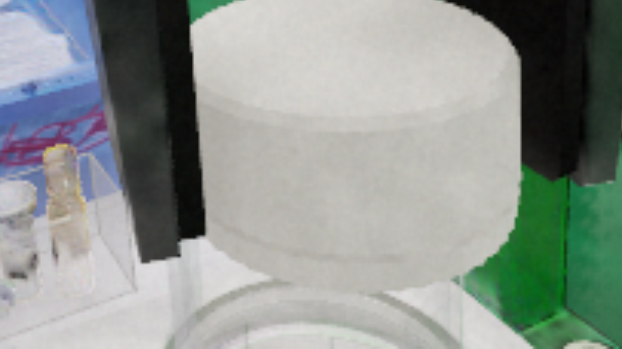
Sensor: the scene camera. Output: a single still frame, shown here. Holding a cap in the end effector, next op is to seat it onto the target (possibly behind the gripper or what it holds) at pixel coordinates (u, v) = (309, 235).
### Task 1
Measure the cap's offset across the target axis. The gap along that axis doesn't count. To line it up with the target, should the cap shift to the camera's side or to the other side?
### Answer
the camera's side
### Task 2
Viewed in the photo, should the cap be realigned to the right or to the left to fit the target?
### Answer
Left
